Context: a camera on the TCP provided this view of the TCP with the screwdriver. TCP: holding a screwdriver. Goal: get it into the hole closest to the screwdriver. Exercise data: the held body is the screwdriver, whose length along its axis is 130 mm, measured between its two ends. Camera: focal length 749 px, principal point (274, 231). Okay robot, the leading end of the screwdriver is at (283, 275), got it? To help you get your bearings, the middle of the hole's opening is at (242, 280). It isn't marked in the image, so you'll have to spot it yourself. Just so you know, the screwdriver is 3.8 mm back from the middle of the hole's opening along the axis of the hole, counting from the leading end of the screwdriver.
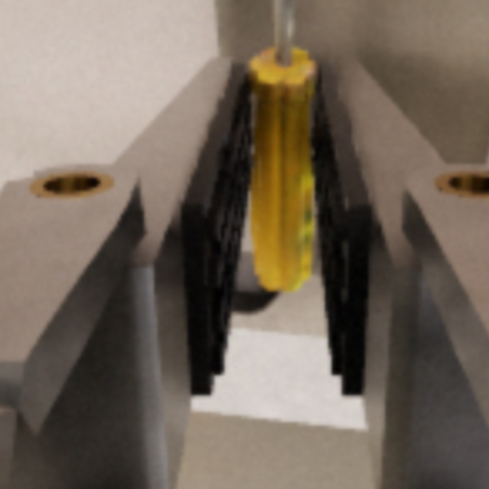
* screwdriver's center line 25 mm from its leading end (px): (283, 198)
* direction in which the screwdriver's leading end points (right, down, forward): [0.01, 0.66, 0.75]
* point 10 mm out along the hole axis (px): (240, 252)
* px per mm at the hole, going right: 4.4
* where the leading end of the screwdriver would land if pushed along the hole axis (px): (283, 285)
